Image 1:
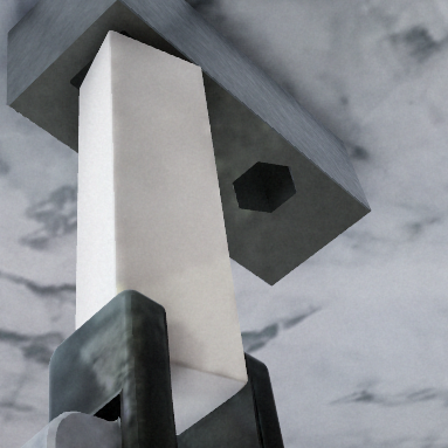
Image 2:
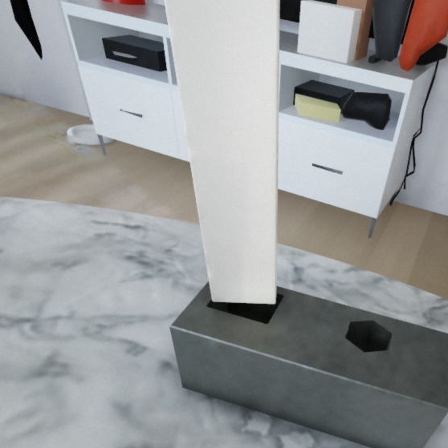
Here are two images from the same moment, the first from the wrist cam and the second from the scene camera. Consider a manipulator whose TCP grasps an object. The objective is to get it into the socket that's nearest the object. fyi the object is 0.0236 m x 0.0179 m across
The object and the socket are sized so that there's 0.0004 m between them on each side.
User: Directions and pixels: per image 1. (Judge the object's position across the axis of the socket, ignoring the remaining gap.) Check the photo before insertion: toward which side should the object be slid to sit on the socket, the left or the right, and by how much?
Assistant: The left, 2 mm
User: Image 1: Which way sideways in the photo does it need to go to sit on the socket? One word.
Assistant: left
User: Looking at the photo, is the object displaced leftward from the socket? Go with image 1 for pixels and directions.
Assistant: No
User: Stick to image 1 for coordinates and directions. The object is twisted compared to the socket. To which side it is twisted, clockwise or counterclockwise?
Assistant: Counterclockwise
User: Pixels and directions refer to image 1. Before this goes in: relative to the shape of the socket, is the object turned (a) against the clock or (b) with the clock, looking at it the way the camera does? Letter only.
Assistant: a
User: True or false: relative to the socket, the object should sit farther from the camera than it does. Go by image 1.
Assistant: True
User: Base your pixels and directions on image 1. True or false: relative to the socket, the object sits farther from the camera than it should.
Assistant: False
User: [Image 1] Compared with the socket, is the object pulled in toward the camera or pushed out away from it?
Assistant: Pulled in
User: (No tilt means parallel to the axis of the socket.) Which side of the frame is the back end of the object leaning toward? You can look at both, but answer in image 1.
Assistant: Left
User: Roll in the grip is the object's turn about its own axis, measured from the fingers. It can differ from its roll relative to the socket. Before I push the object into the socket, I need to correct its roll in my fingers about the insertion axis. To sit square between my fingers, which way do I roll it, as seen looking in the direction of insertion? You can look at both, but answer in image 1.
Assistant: Clockwise
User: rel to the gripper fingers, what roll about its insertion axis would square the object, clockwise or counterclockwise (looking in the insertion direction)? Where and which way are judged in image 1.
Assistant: clockwise
